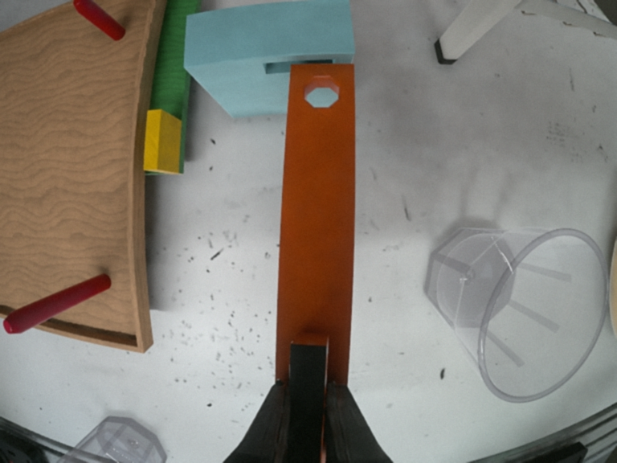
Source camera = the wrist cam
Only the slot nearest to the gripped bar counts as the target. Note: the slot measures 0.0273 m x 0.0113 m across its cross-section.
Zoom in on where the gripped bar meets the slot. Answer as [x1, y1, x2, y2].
[150, 20, 470, 340]
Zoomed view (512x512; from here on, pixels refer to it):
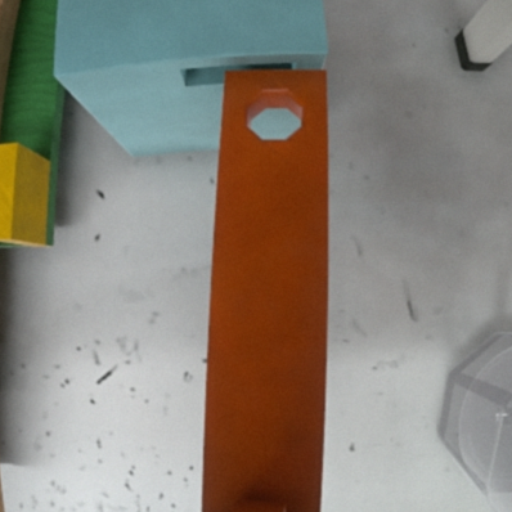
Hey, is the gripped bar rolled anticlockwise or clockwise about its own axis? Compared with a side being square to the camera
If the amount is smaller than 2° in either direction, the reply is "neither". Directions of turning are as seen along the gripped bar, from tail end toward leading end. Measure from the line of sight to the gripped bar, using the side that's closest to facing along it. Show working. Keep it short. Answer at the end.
Across its leading end, its midline runs from (227, 79) to (326, 78)
Square to the camera, that would run from (226, 77) to (326, 80)
So it's rolled about 4° anticlockwise
Answer: Anticlockwise
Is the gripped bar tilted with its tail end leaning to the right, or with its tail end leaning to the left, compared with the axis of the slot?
Left
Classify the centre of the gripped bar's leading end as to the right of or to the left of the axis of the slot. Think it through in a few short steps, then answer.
Leading end at (276, 78), slot at (238, 74)
Gap along the axis ≈ 1.8 mm
Pushed straight in, it lands at (275, 71)
Its miss has a component of 37.3 px to the right
Scale that way ≈ 4.13 px/mm
Offset = 37.3 / 4.13 = 9.0 mm
Answer: Right
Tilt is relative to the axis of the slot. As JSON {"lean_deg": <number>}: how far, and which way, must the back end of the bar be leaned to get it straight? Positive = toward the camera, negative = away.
{"lean_deg": -13}
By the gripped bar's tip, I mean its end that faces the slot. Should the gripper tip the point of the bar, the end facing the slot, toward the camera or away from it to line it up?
Toward the camera
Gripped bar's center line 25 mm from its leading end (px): (273, 168)
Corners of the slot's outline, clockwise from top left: (179, 69), (296, 62), (293, 80), (185, 86)
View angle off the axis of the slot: 67°
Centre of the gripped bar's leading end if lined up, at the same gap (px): (239, 80)
